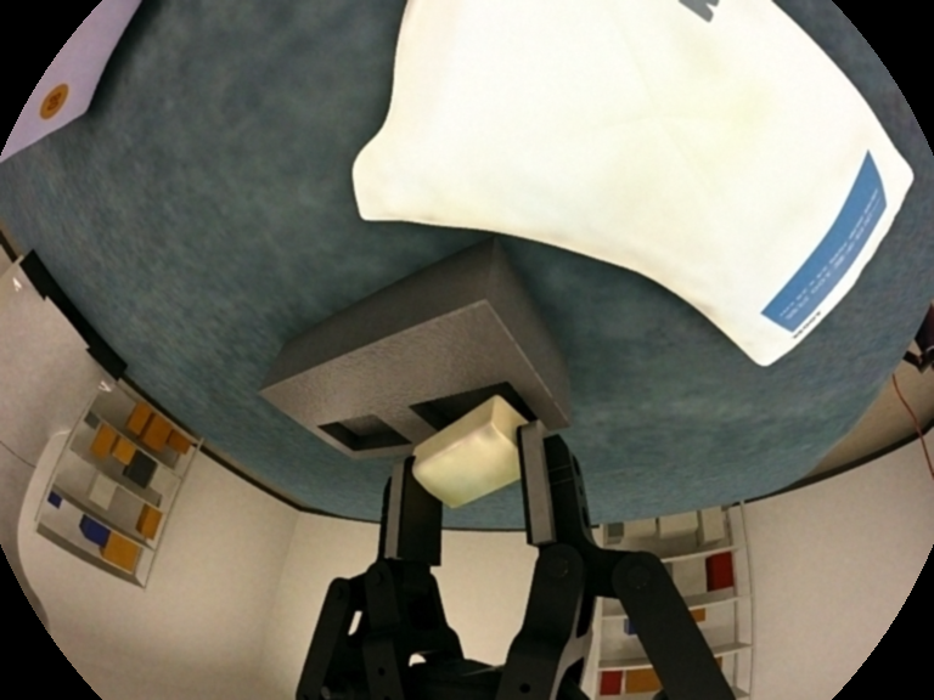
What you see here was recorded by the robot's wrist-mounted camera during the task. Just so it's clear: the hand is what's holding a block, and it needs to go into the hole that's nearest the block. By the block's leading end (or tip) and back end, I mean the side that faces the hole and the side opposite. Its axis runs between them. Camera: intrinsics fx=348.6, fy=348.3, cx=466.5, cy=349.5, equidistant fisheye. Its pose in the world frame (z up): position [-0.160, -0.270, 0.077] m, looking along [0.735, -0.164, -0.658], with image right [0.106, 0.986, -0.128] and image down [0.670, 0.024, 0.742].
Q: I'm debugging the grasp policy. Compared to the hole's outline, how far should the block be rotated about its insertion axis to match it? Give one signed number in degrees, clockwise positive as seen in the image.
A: 16°
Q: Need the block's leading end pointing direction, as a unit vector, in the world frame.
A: [0.31, 0.00, -0.95]
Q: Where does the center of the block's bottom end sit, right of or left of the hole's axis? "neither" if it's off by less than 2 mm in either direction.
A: Right
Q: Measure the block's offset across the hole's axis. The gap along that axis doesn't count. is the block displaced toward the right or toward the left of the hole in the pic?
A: toward the right
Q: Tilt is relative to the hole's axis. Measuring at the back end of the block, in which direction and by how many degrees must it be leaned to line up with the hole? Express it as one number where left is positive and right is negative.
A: -2°
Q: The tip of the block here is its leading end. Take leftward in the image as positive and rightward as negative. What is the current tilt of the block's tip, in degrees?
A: -2°
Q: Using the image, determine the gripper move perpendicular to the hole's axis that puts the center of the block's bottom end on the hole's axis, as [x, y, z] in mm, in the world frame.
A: [0.3, -2.9, 0.0]
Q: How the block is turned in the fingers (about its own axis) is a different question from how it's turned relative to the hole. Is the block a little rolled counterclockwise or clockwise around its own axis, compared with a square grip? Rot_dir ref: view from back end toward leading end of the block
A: Counterclockwise
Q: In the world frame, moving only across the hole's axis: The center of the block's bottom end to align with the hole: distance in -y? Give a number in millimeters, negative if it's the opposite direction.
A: 2.9
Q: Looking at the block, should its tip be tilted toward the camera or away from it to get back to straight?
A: toward
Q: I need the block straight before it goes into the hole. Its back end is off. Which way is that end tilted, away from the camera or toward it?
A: Toward the camera.
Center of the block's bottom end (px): (477, 440)
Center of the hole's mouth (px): (472, 414)
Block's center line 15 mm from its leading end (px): (471, 472)
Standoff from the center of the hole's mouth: 11.3 mm
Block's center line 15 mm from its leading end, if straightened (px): (472, 478)
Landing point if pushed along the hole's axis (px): (480, 414)
